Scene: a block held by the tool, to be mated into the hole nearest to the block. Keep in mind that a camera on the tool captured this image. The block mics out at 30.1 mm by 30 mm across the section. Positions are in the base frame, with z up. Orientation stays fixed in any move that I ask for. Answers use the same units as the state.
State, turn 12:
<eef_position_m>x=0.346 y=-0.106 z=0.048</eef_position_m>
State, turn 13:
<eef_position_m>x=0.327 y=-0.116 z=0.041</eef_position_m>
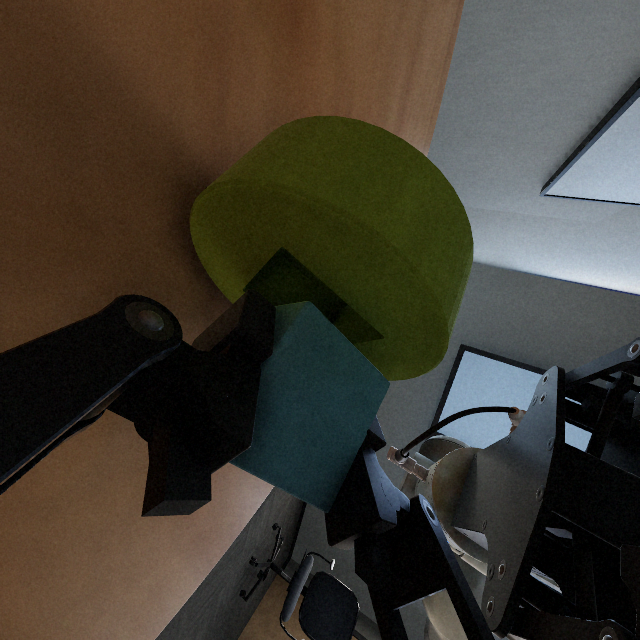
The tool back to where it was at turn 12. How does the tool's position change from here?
x=0.019 y=0.010 z=0.007
